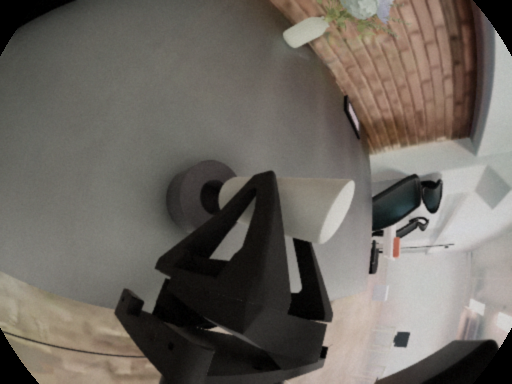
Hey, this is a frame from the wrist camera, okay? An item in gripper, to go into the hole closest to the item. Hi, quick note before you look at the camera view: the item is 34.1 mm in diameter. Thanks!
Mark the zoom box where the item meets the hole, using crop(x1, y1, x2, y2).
crop(130, 60, 410, 340)
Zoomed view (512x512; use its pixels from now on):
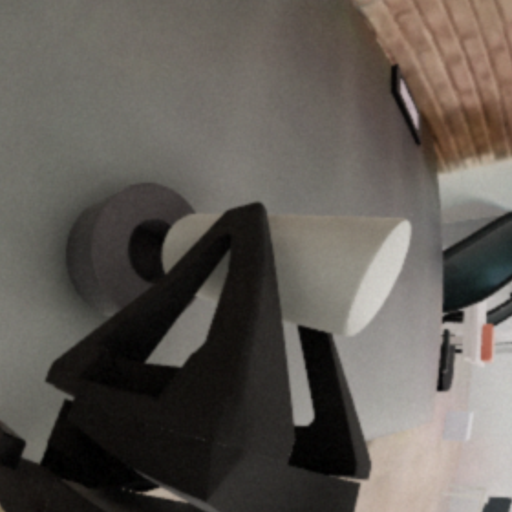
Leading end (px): [194, 253]
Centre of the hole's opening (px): [156, 251]
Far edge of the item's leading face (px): [224, 249]
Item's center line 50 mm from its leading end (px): [286, 267]
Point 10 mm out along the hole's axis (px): [167, 249]
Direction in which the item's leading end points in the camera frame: [-0.67, -0.06, 0.74]
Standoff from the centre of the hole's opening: 4.3 cm
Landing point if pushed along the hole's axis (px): [142, 260]
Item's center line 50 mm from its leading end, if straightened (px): [291, 240]

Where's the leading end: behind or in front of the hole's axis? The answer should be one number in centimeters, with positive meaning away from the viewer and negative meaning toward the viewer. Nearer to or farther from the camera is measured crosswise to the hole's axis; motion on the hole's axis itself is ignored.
-1.0

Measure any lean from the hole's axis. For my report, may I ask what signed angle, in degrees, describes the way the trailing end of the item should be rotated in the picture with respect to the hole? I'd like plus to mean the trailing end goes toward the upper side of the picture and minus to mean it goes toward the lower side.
+9.7°

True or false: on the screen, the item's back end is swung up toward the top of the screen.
False

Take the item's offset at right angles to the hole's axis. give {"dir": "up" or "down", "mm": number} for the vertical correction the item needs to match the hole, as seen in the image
{"dir": "up", "mm": 4}

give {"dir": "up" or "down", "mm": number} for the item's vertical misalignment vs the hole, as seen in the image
{"dir": "down", "mm": 4}

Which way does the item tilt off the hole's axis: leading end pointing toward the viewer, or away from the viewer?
Away

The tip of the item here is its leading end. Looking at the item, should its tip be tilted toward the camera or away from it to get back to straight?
toward
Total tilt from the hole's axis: 10.6°
